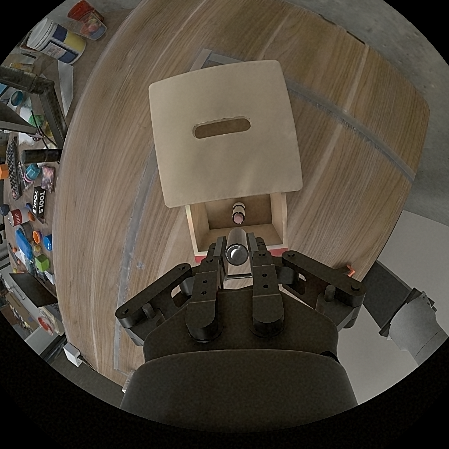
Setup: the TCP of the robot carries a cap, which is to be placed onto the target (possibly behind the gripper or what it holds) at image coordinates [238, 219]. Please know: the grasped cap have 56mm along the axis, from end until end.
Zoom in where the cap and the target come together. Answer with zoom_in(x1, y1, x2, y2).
zoom_in(180, 170, 280, 270)
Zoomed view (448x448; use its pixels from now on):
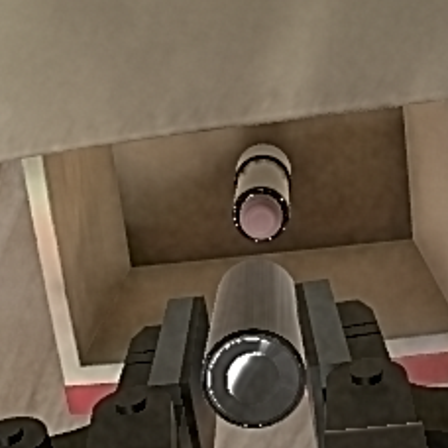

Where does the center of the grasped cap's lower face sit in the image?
(256, 297)

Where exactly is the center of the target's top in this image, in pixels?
(260, 221)

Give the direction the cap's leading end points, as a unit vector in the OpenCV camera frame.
[0.07, -0.19, 0.98]

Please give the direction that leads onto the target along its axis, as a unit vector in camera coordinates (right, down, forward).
[0.09, -0.27, 0.96]

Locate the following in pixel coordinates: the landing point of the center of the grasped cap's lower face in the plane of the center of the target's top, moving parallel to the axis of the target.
(260, 254)

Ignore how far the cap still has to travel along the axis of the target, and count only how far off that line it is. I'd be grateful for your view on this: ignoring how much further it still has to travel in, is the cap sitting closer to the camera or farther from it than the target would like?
farther

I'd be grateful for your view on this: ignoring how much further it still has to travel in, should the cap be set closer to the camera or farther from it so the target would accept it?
closer

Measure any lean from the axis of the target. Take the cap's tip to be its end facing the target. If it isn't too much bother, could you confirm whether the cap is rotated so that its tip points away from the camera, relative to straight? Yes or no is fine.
Yes

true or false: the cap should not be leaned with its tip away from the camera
true

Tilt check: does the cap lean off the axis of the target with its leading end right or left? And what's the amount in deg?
Left, 1°
